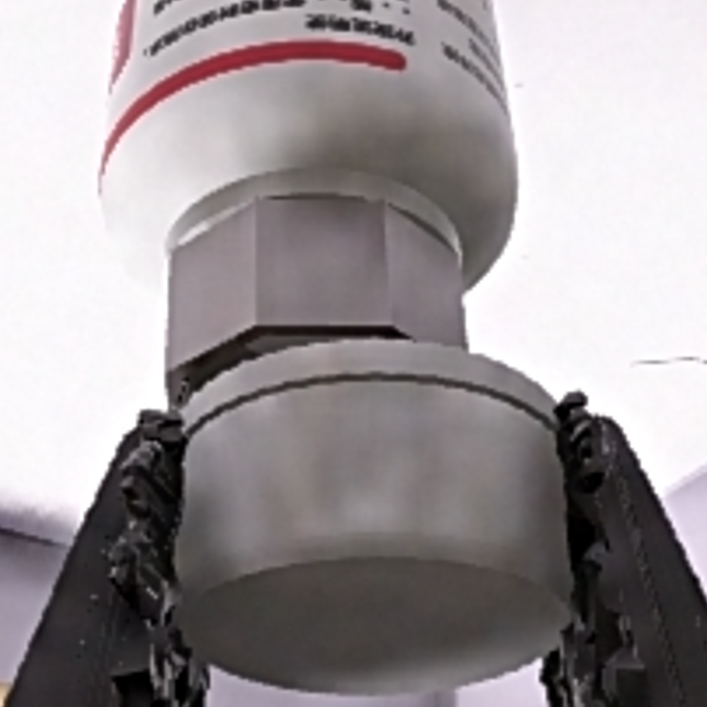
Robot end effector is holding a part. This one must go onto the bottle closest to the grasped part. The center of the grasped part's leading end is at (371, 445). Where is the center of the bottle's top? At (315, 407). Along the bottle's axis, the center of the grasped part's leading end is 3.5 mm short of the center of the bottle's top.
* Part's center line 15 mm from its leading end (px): (374, 631)
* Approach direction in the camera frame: [-0.05, -0.77, 0.64]
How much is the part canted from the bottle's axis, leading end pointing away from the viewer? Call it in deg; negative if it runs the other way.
0
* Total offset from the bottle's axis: 4 mm
